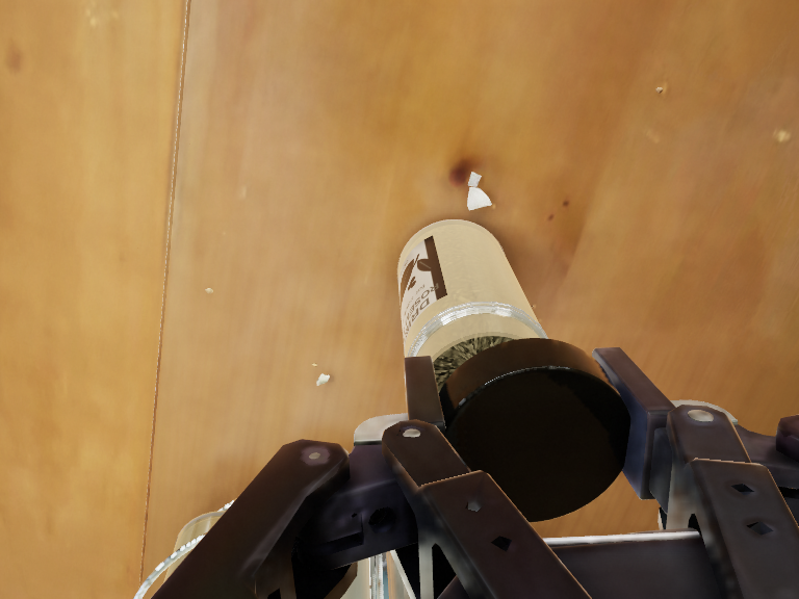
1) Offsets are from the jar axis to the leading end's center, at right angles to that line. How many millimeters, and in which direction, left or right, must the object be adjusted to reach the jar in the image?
7.1 mm, left

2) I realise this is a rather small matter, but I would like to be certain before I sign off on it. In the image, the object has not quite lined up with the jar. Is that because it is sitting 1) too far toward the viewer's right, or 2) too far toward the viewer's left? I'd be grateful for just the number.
1

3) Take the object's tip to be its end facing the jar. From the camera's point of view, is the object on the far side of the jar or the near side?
The near side

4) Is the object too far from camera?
No

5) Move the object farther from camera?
Yes
